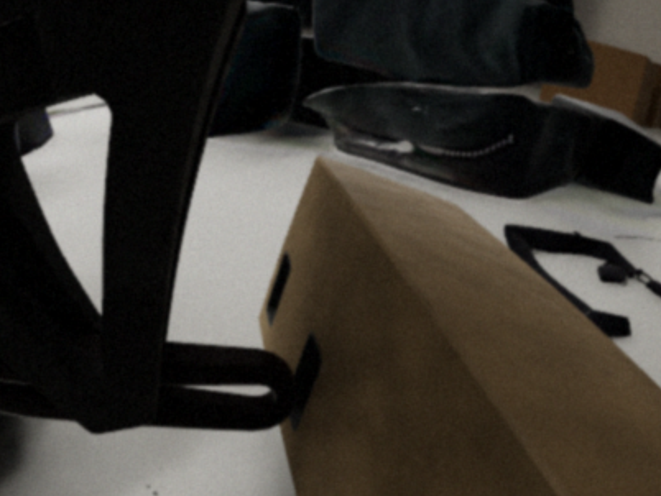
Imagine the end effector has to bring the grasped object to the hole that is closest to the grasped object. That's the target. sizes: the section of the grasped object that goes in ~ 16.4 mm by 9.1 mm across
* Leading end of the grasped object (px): [295, 393]
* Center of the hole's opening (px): [302, 382]
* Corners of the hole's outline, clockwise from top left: [311, 331], [321, 363], [294, 432], [286, 398]
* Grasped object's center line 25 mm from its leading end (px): [174, 385]
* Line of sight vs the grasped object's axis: 80°
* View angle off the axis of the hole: 71°
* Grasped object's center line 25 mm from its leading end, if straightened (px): [174, 376]
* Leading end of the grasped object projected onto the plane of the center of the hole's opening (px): [303, 394]
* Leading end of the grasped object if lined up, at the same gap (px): [294, 381]
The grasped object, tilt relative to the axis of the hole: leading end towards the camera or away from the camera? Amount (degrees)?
8° towards
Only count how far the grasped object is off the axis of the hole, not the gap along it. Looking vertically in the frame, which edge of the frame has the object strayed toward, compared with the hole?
The bottom edge
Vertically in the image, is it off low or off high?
Low
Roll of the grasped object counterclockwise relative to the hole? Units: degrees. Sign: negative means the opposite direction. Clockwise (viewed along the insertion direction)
1
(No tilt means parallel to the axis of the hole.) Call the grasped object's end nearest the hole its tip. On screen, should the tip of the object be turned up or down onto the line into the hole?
down
